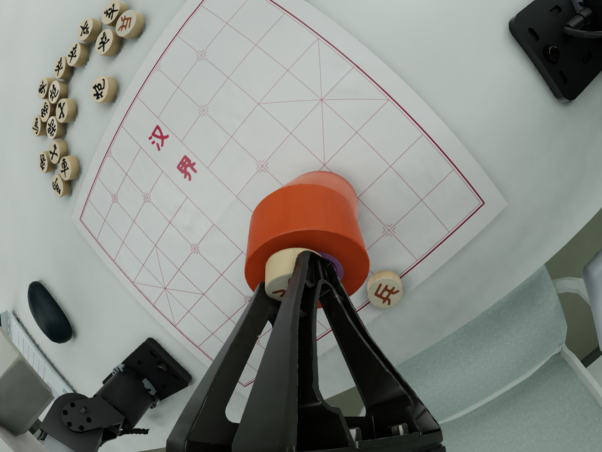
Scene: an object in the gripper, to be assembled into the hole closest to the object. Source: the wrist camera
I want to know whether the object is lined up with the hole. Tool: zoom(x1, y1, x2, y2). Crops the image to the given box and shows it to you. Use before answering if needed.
zoom(200, 150, 370, 320)
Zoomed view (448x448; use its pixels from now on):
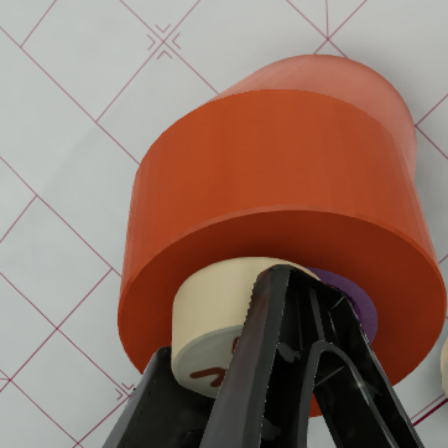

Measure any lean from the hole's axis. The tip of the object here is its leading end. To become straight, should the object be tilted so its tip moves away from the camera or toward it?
It should be tilted so its tip moves away from the camera.

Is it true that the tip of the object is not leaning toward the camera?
No

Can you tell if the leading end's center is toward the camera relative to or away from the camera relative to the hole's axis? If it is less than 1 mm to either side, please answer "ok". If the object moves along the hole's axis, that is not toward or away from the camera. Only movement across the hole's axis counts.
Toward

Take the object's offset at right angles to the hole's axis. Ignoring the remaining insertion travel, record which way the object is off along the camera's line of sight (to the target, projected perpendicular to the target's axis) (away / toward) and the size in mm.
Toward, 12 mm
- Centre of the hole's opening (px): (283, 332)
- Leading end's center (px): (251, 302)
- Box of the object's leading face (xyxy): [173, 253, 329, 344]
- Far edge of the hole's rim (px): (286, 379)
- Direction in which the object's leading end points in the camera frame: [-0.05, -0.73, 0.68]
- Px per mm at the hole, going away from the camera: 3.7
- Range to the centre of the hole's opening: 13.4 cm
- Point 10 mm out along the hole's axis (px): (287, 379)
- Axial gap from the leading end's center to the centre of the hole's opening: 3 mm
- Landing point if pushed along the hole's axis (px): (250, 287)
